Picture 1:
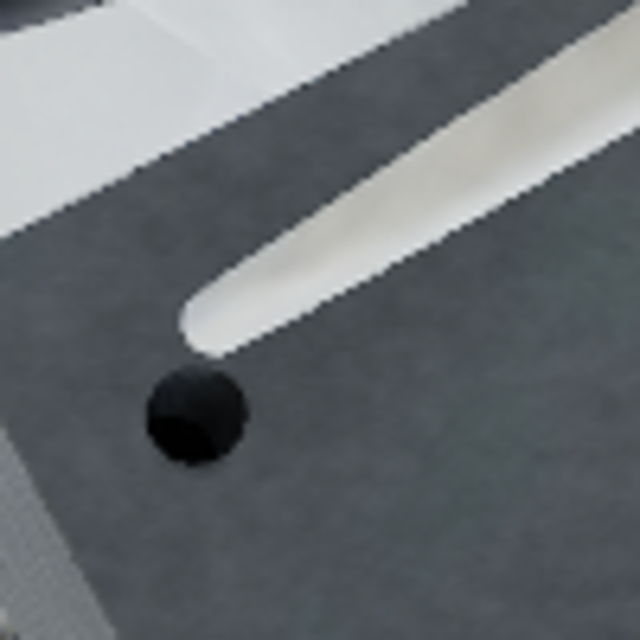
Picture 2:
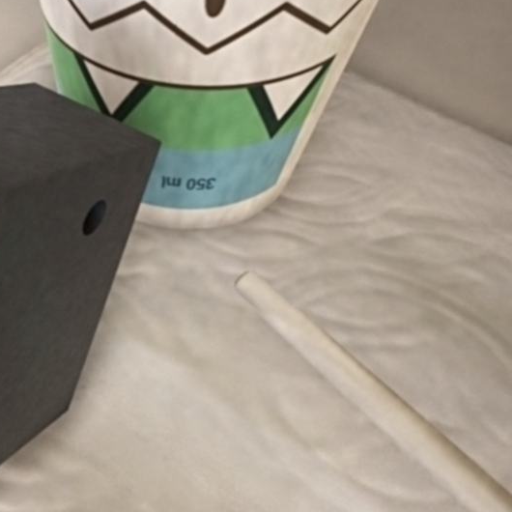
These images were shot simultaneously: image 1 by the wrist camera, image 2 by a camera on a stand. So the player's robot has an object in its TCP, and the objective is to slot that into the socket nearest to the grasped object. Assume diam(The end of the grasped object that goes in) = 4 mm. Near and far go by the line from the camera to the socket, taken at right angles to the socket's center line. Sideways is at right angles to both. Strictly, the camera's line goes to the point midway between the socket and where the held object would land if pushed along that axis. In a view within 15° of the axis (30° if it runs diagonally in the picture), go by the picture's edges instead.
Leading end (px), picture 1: (209,325)
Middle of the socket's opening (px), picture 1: (196,415)
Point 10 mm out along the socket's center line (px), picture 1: (221,372)
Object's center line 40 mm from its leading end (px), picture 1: (534,127)
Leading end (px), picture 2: (241,277)
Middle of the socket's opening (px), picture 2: (94,217)
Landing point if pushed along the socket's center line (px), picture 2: (101,202)
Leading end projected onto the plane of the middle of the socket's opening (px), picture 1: (153,425)

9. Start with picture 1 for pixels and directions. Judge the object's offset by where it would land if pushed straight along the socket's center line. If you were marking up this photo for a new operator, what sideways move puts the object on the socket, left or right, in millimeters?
Right, 2 mm

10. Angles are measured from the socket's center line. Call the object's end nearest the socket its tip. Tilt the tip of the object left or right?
Right

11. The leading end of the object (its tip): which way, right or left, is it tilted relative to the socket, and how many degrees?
Left, 13°

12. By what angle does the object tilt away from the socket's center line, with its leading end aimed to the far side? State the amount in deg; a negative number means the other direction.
-6

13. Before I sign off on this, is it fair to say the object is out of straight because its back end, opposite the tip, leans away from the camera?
Yes

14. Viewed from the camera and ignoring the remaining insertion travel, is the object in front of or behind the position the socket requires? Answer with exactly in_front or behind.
in_front
